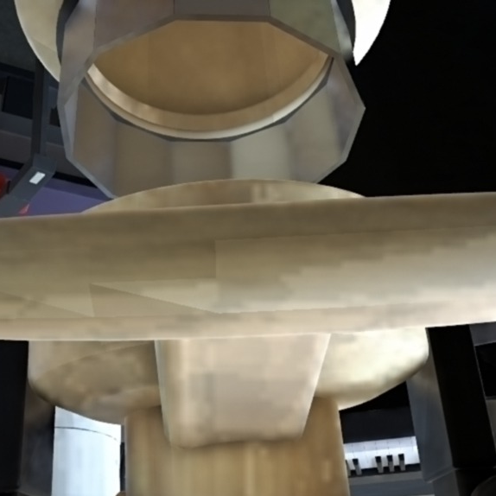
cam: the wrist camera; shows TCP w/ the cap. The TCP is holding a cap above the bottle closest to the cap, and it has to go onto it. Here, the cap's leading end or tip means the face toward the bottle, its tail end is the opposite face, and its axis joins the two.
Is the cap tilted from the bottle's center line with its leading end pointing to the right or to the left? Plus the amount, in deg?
1° left

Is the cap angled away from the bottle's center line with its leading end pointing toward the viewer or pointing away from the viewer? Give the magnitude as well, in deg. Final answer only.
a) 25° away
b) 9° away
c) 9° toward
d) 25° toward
c

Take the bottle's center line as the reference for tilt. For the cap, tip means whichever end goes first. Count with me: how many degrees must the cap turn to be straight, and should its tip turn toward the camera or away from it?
9 degrees, away from the camera.

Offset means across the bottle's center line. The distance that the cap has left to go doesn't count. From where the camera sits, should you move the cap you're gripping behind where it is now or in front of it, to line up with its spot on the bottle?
In front

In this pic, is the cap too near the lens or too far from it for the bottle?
Too far

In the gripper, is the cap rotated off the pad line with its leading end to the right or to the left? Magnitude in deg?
1° left
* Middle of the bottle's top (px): [210, 134]
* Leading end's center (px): [219, 262]
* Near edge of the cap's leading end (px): [215, 176]
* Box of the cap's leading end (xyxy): [32, 176, 406, 316]
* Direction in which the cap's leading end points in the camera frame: [-0.06, -0.92, 0.38]
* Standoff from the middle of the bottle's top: 28.7 mm
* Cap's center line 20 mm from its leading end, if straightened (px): [224, 359]
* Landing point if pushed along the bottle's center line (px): [212, 147]
